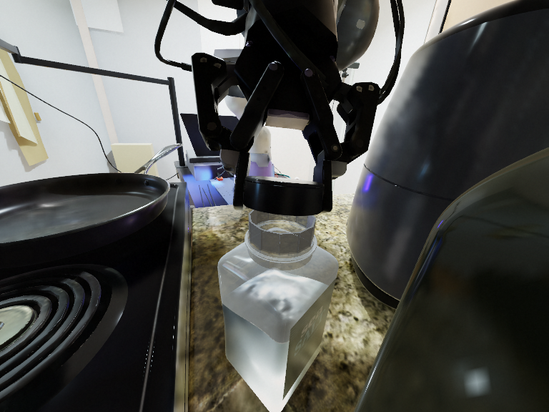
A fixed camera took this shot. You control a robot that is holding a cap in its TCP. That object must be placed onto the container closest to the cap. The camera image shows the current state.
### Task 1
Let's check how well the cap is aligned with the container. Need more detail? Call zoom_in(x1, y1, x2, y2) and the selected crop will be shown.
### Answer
zoom_in(190, 150, 330, 290)
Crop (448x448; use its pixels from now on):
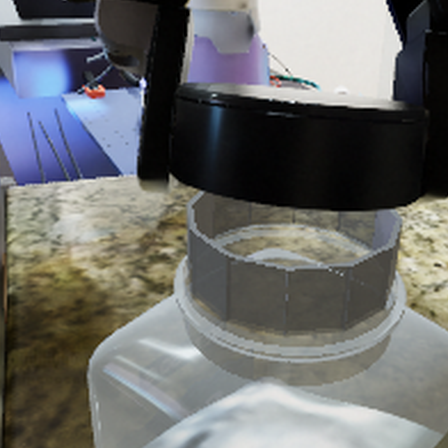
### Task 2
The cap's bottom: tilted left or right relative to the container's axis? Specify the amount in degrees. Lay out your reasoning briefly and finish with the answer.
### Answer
Bottom at (293, 180)
10 mm back along its center line: (298, 136)
If it were straight, that would be at (296, 138)
The difference has a component of 1.5 px right
At about 4.56 px/mm, that's 1.5 / 4.56 = 0.3 mm
Its top leans asin(0.3 / 10) = 2° that way, so its bottom points left
Answer: left, 2°
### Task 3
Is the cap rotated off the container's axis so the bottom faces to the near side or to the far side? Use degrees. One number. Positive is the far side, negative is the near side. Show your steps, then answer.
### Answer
If it were straight, the cap would be seen about 66° from end-on
It's seen about 79° from end-on
Its top leans 79 - 66 = 13° to the far side, so its bottom points to the near side
Answer: -13
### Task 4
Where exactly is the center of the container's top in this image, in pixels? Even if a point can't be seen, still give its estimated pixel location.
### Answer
(293, 211)
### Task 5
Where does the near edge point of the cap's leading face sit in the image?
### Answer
(293, 209)
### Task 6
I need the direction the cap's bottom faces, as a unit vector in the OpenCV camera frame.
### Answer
[-0.09, 0.98, 0.18]
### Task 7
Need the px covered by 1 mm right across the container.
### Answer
4.4
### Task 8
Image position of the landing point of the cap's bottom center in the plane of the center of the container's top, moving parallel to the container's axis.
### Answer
(291, 211)
